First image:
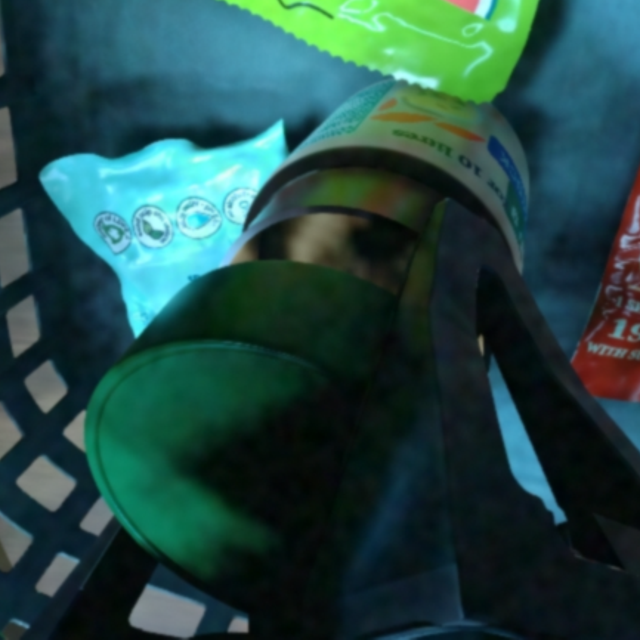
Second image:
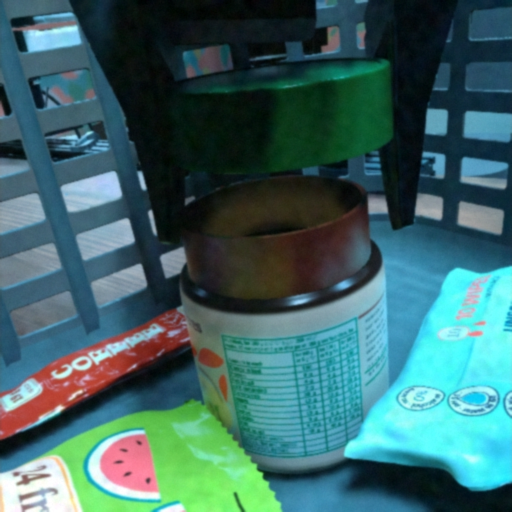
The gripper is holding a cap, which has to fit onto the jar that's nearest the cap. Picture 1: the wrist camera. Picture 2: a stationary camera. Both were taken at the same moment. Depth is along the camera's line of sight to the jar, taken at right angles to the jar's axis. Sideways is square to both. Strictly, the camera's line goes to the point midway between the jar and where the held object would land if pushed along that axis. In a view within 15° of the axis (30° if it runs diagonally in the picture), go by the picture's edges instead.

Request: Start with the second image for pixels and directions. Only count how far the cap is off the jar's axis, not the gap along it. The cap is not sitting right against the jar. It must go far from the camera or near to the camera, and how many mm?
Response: Near to the camera, by 3 mm.
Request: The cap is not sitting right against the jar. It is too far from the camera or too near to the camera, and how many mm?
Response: Too far from the camera, by 3 mm.
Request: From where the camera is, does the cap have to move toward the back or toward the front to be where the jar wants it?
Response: front
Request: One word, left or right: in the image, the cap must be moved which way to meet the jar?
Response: left
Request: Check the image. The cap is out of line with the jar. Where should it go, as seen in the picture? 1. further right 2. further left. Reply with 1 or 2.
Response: 2
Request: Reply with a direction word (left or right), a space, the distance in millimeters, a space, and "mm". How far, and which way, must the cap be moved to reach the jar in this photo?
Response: left 5 mm
